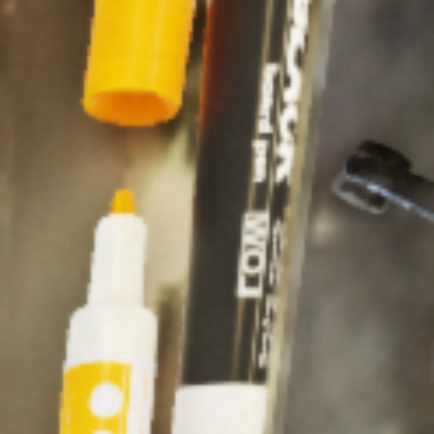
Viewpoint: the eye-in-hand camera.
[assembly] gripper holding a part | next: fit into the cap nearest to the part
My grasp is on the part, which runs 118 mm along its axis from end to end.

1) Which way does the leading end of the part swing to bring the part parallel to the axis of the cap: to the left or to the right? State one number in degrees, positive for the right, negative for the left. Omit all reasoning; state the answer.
3
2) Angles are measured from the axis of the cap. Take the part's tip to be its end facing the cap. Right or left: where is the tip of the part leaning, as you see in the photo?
left
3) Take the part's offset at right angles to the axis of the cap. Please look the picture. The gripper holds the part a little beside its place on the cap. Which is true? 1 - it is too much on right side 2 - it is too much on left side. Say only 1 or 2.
1
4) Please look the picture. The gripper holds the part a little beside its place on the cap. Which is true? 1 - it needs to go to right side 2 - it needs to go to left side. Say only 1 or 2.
2
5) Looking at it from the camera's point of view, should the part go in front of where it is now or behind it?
front
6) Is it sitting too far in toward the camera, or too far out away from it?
Too far out away from it
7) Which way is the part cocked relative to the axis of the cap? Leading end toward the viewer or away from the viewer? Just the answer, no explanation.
away
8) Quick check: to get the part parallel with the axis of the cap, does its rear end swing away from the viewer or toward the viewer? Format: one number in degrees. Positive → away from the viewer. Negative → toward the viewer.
13
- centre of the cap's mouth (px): [130, 107]
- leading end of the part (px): [124, 191]
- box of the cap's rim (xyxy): [93, 92, 167, 121]
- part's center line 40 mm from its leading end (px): [107, 394]
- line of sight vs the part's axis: 62 deg
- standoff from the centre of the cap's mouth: 13.2 mm
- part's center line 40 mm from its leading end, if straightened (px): [95, 401]
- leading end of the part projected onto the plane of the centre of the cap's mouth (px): [134, 117]
